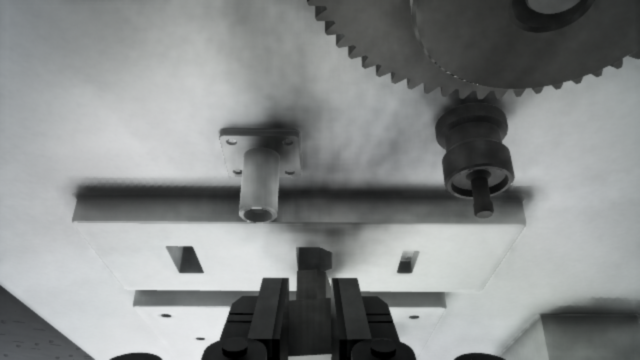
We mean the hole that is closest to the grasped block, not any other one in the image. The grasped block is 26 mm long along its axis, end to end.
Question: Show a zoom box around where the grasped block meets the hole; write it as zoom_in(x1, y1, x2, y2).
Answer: zoom_in(230, 180, 410, 360)
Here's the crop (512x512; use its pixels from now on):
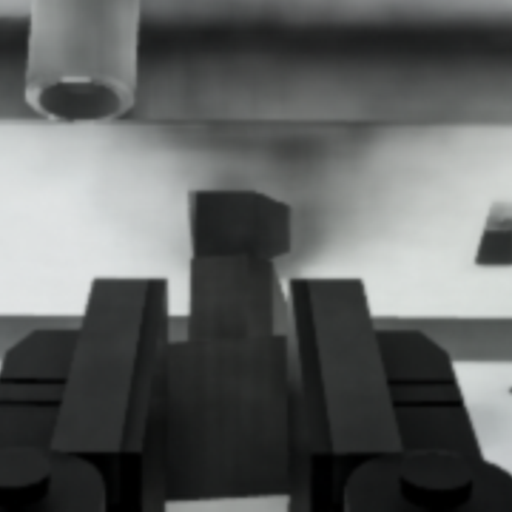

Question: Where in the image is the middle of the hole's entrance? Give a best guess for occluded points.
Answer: (241, 230)

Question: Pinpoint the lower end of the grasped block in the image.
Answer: (244, 291)

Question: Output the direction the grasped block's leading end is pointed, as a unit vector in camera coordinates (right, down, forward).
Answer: [0.00, -0.81, 0.59]

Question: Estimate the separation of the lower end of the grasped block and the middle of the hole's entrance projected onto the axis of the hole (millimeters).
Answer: 3.1 mm

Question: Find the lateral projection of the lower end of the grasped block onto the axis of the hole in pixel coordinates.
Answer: (240, 259)

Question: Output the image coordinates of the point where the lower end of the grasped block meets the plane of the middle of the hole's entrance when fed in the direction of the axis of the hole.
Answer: (244, 264)

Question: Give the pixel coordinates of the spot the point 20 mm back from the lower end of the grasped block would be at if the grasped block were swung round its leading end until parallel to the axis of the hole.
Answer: (242, 482)

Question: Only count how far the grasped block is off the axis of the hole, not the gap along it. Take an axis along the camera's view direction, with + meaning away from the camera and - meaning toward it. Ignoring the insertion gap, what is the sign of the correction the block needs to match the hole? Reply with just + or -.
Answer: -

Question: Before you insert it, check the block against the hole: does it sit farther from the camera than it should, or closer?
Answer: Farther

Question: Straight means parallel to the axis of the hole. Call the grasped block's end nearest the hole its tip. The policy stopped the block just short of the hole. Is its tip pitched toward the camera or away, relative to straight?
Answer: Its tip is pitched away from the camera.

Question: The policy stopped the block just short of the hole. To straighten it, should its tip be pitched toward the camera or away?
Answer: Its tip should be pitched toward the camera.
